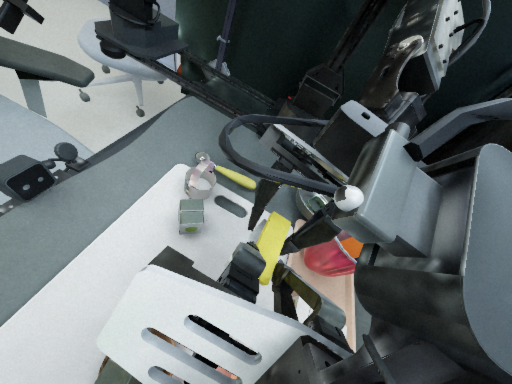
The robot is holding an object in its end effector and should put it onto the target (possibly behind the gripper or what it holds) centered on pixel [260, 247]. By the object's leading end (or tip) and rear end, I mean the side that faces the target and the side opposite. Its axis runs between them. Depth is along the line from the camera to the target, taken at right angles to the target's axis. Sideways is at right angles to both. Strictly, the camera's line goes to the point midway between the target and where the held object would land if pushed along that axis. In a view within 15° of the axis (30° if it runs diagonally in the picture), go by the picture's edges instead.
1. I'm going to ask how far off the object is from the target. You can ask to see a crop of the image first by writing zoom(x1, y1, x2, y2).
zoom(190, 200, 330, 340)
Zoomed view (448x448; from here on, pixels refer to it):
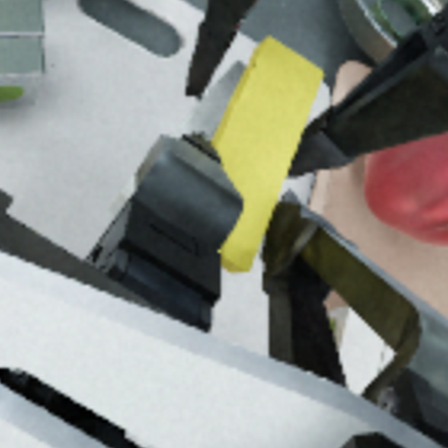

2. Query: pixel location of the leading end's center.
(247,148)

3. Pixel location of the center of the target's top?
(225,152)

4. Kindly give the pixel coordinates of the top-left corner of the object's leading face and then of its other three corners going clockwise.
(255,45), (310,81), (235,277), (166,233)

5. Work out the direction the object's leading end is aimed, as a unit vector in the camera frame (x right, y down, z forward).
[-0.40, 0.47, 0.78]

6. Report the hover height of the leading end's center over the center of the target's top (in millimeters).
10 mm

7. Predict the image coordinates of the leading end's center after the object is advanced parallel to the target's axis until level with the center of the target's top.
(234,158)

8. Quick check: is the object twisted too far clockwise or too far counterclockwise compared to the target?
counterclockwise

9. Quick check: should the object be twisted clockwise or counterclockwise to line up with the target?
clockwise

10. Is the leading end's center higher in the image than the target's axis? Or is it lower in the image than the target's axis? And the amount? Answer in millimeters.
lower, 3 mm

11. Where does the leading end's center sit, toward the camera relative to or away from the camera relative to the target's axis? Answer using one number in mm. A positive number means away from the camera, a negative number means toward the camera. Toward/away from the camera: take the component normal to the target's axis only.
1

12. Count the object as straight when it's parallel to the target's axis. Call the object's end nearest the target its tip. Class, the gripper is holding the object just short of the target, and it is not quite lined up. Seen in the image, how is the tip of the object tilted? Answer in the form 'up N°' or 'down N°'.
up 4.9°
